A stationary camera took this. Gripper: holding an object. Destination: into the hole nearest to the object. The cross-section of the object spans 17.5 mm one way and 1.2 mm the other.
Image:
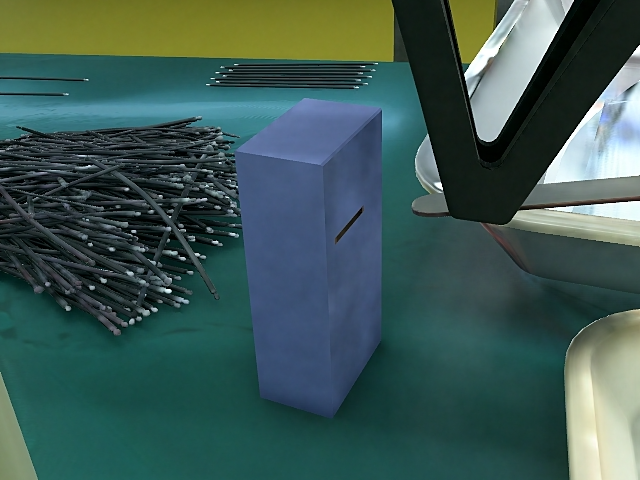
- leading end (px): (411, 206)
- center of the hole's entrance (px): (349, 224)
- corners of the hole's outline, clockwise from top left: (362, 206), (362, 212), (336, 242), (336, 236)
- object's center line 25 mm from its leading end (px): (509, 198)
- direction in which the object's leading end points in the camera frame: [-0.98, 0.07, 0.20]
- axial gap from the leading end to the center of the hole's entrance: 17.1 mm
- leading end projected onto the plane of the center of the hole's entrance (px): (351, 196)
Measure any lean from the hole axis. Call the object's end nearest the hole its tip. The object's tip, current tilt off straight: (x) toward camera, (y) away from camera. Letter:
x
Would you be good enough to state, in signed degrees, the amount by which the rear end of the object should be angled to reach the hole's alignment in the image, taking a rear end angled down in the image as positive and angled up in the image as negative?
+15°
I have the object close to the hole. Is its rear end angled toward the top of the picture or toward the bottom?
Top
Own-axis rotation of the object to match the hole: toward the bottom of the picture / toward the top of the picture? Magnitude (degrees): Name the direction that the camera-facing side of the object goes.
down, 9°
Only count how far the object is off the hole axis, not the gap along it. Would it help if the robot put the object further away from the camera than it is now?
Yes
